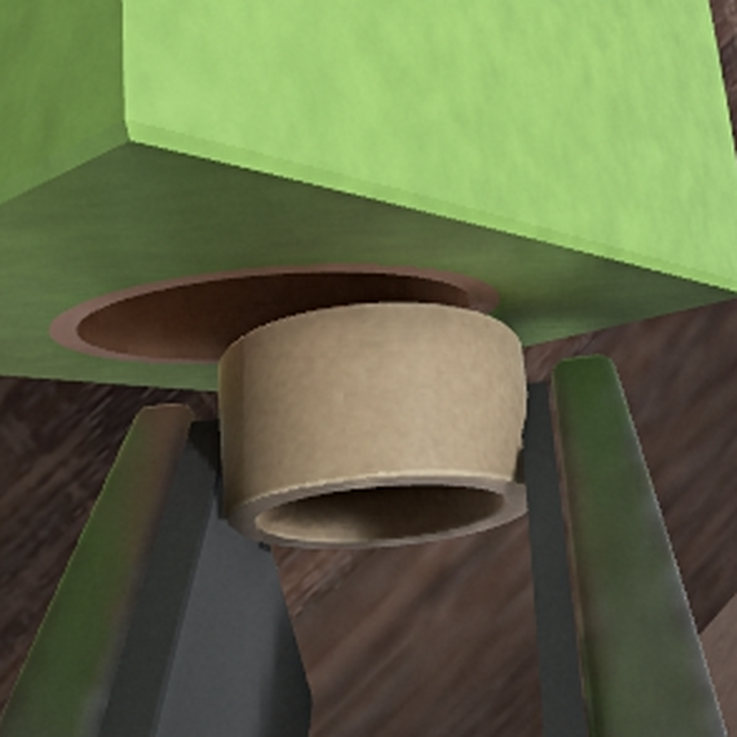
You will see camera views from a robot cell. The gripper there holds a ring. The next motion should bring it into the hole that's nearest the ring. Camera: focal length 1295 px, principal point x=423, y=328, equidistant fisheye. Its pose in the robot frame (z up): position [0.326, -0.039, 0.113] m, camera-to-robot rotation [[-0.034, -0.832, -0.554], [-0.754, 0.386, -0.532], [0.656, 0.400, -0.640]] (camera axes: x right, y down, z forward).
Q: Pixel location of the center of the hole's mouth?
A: x=274, y=322

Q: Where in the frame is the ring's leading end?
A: x=369, y=358

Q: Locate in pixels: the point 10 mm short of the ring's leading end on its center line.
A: x=381, y=502

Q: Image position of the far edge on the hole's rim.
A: x=283, y=356

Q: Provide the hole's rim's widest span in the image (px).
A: 397 px

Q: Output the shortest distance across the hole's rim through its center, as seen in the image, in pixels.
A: 83 px

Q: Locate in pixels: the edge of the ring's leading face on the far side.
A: x=368, y=404

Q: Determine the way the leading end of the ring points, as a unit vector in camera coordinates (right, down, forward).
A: [-0.09, -0.93, 0.35]

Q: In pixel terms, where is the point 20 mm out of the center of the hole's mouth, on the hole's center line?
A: x=300, y=631

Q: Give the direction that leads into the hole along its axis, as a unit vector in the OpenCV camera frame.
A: [-0.10, -0.98, 0.19]

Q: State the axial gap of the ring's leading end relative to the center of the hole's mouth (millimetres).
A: 2 mm

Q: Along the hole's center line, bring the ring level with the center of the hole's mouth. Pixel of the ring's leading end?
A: x=366, y=326

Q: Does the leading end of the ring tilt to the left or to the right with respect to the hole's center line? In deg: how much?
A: Right, 1 deg

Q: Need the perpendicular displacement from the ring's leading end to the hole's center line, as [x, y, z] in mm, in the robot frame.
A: [2.8, 6.6, -1.2]

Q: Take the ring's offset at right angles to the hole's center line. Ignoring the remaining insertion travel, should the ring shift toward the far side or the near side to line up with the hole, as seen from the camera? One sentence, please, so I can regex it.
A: It should shift toward the near side.

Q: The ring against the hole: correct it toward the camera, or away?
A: toward the camera

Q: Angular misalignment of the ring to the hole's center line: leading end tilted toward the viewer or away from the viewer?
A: Away

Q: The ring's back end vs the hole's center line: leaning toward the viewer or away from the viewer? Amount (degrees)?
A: Toward, 10 deg

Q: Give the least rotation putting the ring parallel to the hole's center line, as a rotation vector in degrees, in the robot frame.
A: [1, -8, 6]
